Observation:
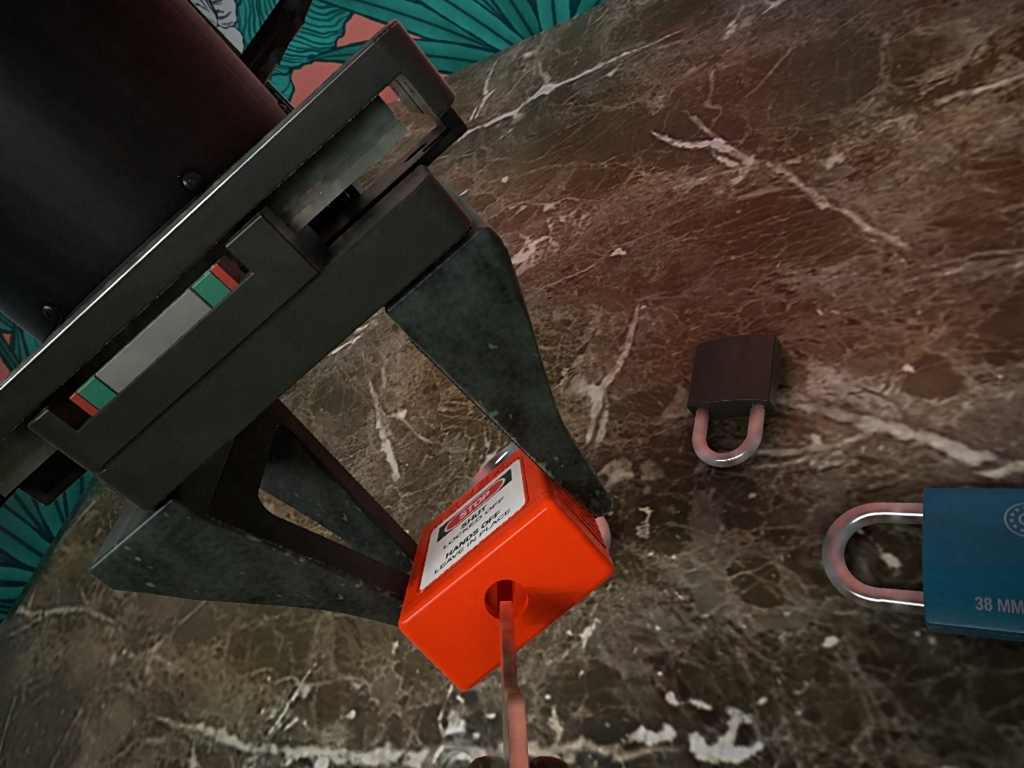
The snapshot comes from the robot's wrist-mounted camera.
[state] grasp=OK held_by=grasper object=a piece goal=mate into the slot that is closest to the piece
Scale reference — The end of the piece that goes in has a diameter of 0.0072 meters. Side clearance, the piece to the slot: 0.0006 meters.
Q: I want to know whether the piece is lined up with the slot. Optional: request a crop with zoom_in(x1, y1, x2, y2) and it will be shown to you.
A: zoom_in(430, 558, 640, 768)
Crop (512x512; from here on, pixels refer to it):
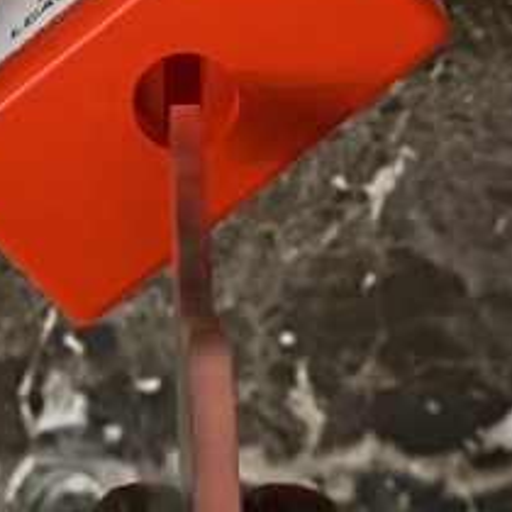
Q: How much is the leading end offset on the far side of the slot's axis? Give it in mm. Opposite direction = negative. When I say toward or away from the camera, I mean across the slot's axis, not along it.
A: 0
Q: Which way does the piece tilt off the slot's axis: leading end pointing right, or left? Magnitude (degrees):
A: 0 degrees
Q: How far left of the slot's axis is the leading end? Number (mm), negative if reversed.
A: 0
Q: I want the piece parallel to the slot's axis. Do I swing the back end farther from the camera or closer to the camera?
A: closer
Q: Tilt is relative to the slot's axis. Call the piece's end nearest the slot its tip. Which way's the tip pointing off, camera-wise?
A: Toward the camera.
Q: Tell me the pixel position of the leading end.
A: [184, 127]
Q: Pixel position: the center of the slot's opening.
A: [185, 102]
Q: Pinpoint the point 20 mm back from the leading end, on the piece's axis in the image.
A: [193, 298]
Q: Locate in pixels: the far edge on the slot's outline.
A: [188, 152]
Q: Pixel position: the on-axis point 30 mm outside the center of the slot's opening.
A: [198, 348]
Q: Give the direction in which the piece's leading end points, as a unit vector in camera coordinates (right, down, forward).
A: [-0.04, -0.22, 0.97]
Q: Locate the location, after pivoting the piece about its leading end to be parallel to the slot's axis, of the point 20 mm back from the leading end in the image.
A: [191, 288]
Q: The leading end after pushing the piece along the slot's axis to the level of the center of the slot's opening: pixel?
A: [183, 98]
